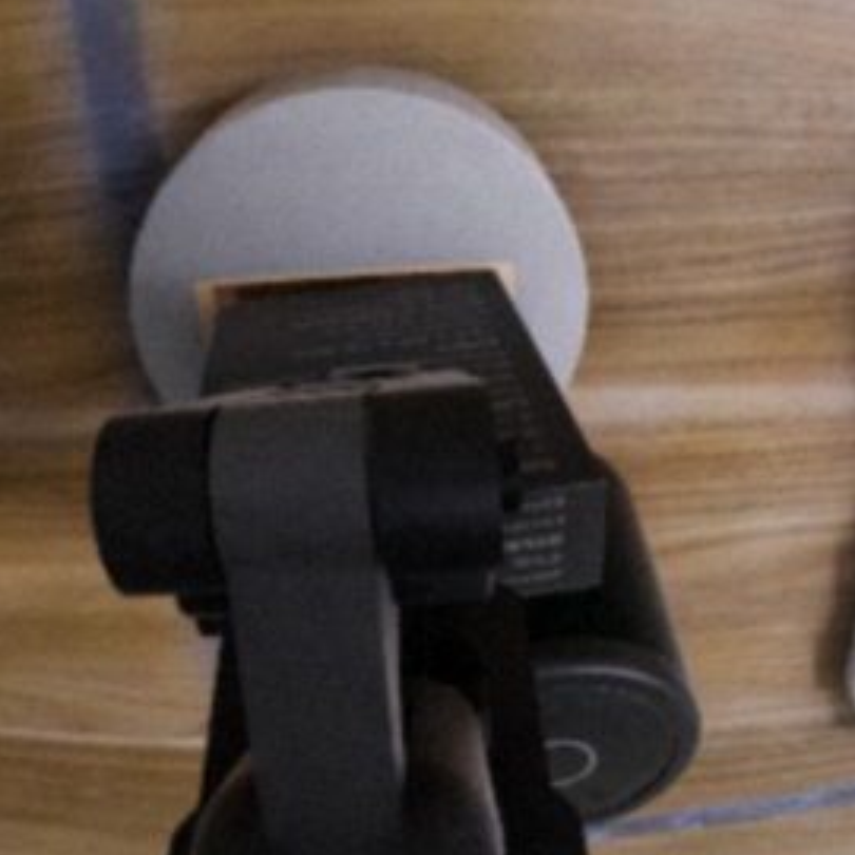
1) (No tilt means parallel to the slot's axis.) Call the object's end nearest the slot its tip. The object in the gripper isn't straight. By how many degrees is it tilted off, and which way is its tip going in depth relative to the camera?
3°, tip away from the camera
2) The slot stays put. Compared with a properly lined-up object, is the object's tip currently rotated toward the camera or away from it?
The tip is rotated 3° away from the camera.
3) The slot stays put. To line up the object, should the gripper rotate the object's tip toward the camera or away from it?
Rotate the tip 3° toward the camera.
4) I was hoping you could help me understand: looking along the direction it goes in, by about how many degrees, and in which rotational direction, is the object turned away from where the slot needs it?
2° counterclockwise
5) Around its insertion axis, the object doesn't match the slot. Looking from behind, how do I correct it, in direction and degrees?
Clockwise by 2°
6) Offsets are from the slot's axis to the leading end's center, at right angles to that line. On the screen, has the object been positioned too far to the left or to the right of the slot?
It has been positioned too far to the right.
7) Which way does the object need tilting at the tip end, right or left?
Right
